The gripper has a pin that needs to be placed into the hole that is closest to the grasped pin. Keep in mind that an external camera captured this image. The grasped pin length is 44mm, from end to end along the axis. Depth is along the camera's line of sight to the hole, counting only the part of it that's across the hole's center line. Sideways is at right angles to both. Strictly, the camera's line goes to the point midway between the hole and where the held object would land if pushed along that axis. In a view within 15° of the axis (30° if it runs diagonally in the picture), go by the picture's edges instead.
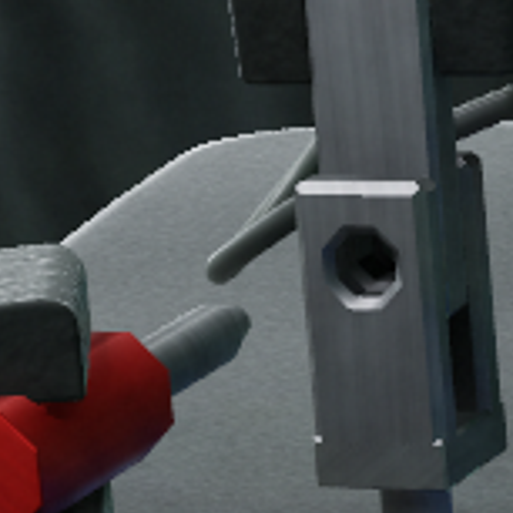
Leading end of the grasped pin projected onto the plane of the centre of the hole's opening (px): (327, 269)
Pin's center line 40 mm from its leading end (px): (2, 461)
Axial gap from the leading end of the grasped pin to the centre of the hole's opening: 17 mm

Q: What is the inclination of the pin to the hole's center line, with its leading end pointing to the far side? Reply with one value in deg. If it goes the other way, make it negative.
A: +1
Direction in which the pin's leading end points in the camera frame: [0.44, -0.31, 0.84]
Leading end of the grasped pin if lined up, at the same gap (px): (271, 318)
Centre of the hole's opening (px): (362, 267)

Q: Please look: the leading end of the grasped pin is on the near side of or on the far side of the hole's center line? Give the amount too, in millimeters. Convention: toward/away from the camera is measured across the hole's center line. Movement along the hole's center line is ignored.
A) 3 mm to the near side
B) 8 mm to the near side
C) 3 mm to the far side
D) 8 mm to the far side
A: C

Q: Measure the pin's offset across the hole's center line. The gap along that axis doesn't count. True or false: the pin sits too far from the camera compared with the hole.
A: True
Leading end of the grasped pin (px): (236, 320)
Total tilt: 1°
